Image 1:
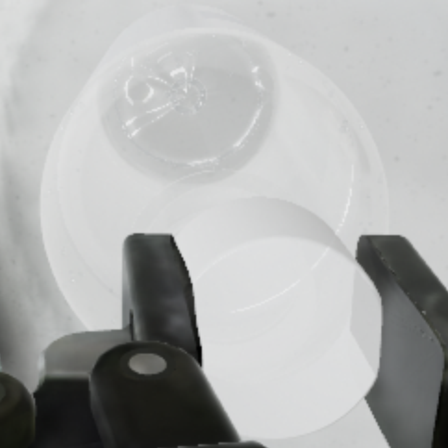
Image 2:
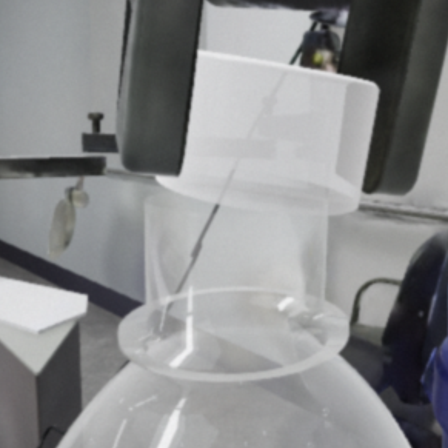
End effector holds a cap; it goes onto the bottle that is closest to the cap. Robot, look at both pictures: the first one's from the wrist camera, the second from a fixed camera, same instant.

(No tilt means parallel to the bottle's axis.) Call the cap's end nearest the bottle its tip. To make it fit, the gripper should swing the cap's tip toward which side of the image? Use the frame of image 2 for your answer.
Right
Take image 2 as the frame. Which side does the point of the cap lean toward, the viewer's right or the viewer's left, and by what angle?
The viewer's left, 7.3°
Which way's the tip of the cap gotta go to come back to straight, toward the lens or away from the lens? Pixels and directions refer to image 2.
Toward
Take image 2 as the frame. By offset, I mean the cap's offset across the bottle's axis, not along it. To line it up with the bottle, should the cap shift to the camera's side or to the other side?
the camera's side
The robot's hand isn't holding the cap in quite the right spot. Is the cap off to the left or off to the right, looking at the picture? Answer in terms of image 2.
It's off to the right.
